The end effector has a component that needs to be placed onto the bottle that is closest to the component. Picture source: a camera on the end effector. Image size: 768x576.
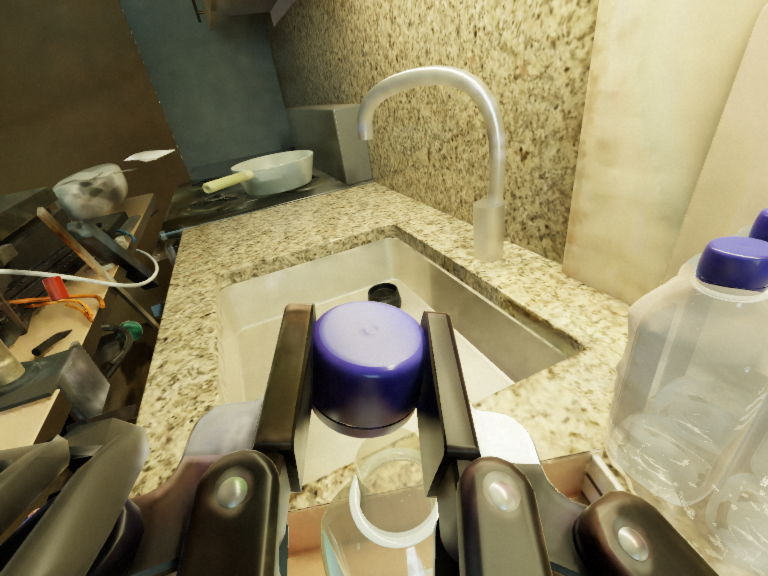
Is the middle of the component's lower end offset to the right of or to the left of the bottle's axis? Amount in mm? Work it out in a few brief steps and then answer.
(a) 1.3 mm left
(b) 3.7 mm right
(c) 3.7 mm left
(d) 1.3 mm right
Lower end at [363, 392], bottle at [390, 457]
Gap along the axis ≈ 29.4 mm
Pushed straight on, it lands at [379, 459]
Its miss has a component of 11.8 px to the left
Scale that way ≈ 3.21 px/mm
Offset = 11.8 / 3.21 = 3.7 mm
=> c

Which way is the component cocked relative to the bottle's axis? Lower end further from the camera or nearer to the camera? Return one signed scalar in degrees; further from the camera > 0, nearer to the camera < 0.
+5

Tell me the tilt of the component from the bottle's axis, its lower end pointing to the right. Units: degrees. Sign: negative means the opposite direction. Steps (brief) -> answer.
Lower end at [363, 392]
20 mm back along its center line: [370, 335]
If it were straight, that would be at [349, 334]
The difference has a component of 19.3 px to the right
At about 4.11 px/mm, that's 19.3 / 4.11 = 4.7 mm
Its top leans asin(4.7 / 20) = 14° that way, so its lower end points to the left
=> -14
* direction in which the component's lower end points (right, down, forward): [-0.11, 0.84, 0.53]
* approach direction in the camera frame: [0.14, 0.86, 0.50]
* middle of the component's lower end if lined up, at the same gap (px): [376, 390]
